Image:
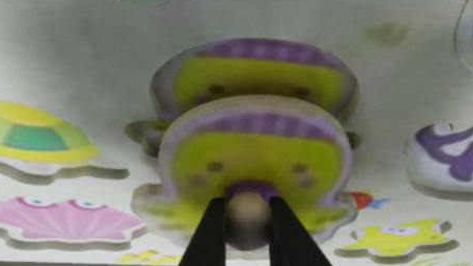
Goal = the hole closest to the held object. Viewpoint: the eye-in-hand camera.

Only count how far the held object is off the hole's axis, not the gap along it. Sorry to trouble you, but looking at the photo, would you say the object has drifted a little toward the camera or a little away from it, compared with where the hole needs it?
away
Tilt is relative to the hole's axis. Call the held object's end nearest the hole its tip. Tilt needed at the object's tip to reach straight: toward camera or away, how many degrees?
Toward, 13°
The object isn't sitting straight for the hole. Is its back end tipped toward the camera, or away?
Toward
